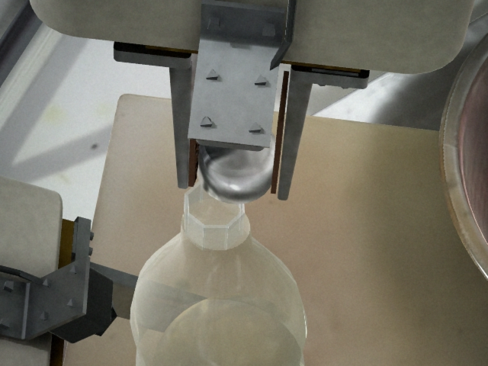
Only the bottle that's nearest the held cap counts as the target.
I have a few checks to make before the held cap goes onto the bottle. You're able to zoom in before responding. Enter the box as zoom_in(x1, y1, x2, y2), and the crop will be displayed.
zoom_in(170, 70, 360, 260)
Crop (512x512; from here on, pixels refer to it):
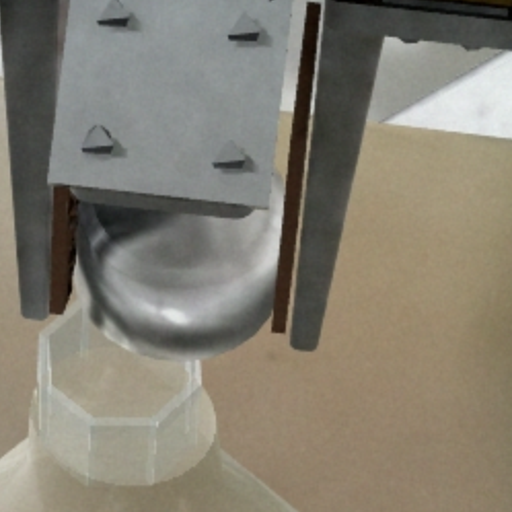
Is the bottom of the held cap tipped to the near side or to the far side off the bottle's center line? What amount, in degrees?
0 deg
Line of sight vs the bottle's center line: 34 deg
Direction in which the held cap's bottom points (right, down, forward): [-0.05, 0.57, 0.82]
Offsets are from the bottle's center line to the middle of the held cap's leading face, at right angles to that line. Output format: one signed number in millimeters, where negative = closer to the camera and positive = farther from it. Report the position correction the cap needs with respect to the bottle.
-12
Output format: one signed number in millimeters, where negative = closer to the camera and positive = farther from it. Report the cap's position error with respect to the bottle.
12
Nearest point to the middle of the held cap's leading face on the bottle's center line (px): (120,342)
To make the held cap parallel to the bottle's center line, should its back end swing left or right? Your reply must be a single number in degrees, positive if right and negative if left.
-1
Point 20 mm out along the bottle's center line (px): (122,278)
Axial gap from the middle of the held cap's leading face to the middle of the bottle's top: 4 mm
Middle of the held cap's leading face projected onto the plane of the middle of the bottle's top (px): (176,291)
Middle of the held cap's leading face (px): (176,275)
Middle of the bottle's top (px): (119,358)
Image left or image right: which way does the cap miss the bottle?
Image right
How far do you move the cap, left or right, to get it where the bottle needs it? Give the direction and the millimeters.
8 mm left
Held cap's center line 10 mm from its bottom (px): (180,235)
